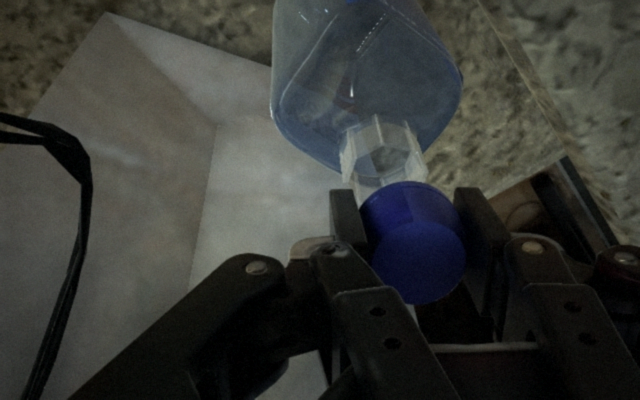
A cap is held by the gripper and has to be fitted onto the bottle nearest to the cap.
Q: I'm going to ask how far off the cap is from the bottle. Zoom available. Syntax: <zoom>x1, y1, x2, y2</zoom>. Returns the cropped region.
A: <zoom>270, 70, 540, 340</zoom>
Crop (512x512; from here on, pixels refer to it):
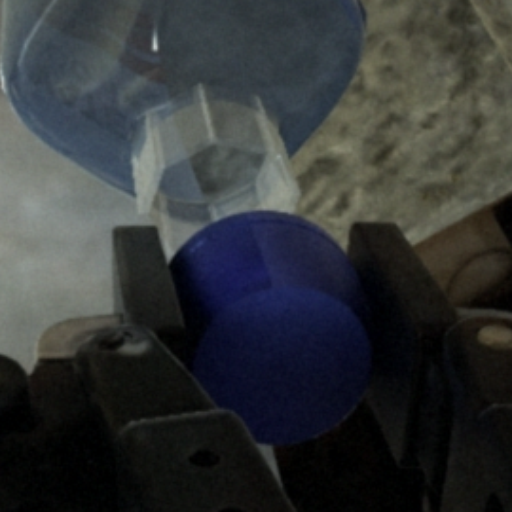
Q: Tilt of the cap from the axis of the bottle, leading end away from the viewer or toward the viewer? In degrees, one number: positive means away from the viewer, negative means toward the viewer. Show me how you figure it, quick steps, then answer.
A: If it were straight, the cap would be seen about 42° from end-on
It's seen about 27° from end-on
Its rear end leans 42 - 27 = 15° toward the viewer, so its leading end points away from the viewer
Answer: 15
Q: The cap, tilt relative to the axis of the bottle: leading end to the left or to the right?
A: Left
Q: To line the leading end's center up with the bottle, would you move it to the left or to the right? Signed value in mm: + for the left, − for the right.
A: 1.8
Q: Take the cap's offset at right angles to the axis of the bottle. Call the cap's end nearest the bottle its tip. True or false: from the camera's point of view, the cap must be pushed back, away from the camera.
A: False
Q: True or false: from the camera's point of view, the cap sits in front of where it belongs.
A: False
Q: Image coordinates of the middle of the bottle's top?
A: (220, 205)
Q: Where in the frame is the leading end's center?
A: (255, 302)
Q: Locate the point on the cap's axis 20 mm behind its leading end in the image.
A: (279, 363)
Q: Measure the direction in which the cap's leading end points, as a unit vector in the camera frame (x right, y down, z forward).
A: [-0.03, -0.38, 0.92]
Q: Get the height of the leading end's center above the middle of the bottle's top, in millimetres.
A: 12.7 mm
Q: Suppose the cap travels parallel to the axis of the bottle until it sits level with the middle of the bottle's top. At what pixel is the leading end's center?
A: (243, 252)
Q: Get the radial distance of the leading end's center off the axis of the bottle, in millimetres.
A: 10.9 mm
